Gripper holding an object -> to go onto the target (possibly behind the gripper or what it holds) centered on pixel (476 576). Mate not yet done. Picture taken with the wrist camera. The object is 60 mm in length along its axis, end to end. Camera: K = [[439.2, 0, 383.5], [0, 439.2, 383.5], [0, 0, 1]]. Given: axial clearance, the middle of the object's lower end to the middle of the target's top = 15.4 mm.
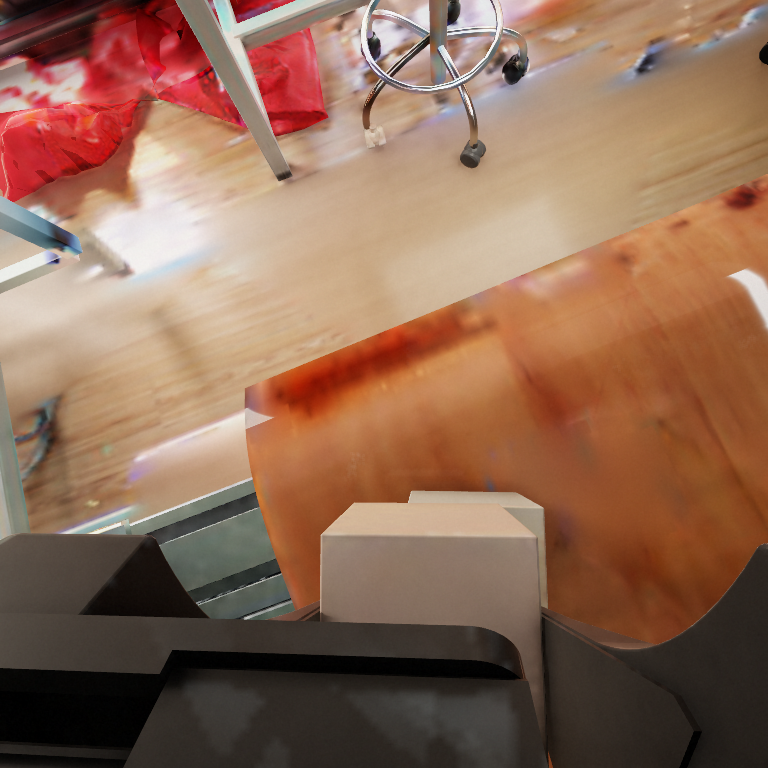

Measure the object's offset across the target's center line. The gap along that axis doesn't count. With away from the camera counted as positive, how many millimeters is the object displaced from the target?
-7 mm
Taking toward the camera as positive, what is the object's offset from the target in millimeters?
7 mm
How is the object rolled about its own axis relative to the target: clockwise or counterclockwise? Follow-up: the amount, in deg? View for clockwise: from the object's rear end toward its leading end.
1° counterclockwise
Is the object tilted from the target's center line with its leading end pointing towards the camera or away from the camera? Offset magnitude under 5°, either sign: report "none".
none
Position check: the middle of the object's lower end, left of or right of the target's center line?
left
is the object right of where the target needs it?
no
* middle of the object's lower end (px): (426, 578)
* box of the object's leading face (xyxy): [353, 502, 504, 660]
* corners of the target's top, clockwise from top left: (406, 504), (545, 506), (550, 655), (406, 647)
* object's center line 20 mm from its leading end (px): (427, 596)
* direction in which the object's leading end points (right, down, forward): [0.08, 0.12, 0.99]
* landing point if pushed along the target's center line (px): (426, 567)
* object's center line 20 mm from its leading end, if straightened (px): (426, 595)
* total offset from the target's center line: 0.021 m
